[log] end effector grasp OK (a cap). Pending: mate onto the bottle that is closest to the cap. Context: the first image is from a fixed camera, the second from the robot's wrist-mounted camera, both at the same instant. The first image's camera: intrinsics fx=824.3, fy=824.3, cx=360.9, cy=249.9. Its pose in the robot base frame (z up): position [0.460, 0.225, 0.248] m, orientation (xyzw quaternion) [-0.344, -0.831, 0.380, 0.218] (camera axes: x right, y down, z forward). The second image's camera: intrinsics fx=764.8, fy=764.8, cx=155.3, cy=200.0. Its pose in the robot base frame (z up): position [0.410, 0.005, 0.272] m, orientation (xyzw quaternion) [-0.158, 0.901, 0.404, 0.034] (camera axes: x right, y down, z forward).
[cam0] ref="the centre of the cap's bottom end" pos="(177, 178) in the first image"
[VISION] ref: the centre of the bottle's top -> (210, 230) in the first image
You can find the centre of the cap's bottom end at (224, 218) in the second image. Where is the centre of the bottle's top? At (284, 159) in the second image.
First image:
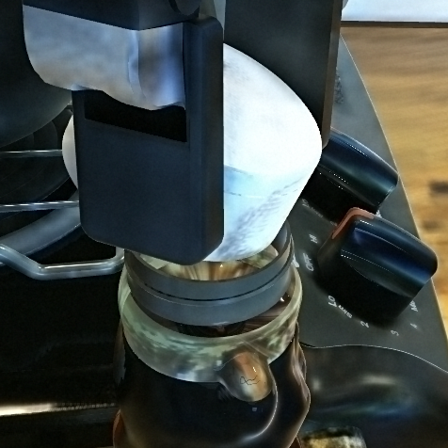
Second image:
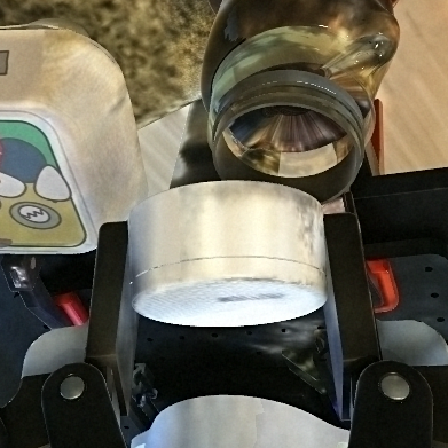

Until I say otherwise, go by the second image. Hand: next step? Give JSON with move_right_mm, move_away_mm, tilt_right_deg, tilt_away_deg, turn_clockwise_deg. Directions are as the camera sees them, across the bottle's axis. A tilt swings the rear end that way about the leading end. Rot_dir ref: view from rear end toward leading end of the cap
{"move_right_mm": 11.2, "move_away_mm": -1.1, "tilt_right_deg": -11, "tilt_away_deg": -22, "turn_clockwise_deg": 0}
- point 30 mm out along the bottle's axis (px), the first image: (208, 99)
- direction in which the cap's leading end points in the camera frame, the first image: [-0.50, 0.68, 0.54]
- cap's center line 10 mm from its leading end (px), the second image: (226, 263)
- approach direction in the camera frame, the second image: [0.19, -0.72, 0.67]
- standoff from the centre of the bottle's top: 19.2 mm
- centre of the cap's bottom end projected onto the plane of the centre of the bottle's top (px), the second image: (235, 156)
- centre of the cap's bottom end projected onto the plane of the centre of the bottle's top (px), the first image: (180, 260)
